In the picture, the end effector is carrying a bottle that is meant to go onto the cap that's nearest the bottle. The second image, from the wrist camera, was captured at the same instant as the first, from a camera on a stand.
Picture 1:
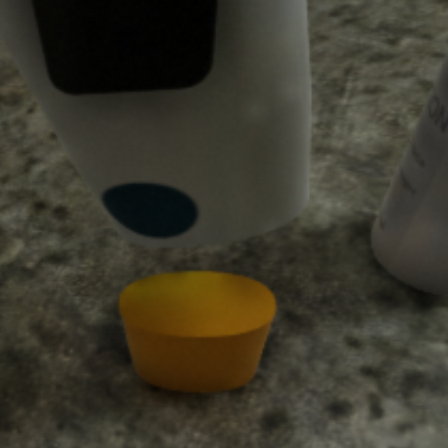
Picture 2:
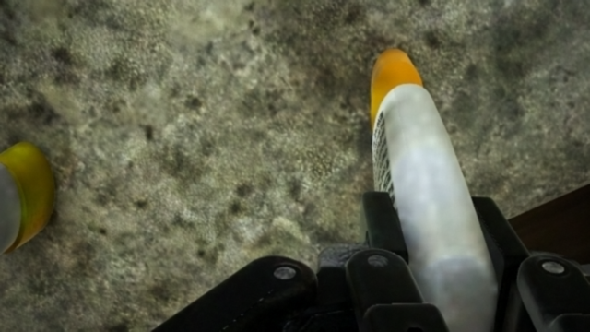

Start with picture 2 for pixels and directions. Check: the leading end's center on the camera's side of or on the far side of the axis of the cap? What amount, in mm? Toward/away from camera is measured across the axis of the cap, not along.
2 mm to the camera's side
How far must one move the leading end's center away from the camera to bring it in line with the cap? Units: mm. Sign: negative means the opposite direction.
2
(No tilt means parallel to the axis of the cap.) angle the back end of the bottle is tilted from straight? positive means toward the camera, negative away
-12.7°
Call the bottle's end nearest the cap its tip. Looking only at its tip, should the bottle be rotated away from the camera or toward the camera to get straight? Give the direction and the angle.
Away from the camera, 12.7°
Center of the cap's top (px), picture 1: [194, 302]
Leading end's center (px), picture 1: [204, 206]
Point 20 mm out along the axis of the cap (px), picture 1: [195, 255]
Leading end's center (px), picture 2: [403, 137]
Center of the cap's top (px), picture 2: [397, 111]
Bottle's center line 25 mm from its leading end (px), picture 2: [413, 180]
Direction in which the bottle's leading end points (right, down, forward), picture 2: [0.03, -0.55, 0.84]
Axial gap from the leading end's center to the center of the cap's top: 36 mm
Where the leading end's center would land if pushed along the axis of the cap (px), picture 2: [396, 107]
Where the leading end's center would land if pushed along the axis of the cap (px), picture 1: [200, 301]
